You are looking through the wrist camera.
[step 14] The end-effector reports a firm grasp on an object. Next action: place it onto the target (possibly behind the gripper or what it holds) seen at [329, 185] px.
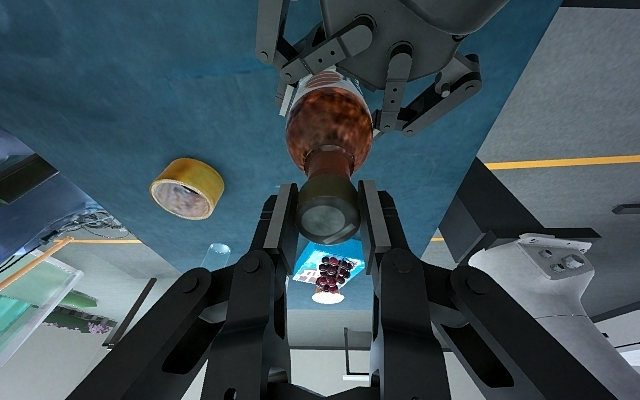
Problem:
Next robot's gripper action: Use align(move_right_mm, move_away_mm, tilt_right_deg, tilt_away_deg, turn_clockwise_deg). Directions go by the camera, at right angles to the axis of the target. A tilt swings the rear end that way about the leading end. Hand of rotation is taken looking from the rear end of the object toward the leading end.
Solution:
align(0.5, 2.5, 1, 10, 0)
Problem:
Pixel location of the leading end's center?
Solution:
[328, 200]
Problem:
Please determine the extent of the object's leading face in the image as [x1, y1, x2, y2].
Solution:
[298, 173, 358, 223]
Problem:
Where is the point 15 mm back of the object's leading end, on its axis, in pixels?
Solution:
[327, 219]
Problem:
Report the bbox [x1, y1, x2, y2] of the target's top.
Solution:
[307, 167, 351, 200]
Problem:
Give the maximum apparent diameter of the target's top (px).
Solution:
44 px
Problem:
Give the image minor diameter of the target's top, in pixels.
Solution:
33 px
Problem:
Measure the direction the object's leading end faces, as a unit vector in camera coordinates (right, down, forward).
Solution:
[0.04, -0.57, 0.82]
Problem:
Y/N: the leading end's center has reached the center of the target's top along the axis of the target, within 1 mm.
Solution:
No
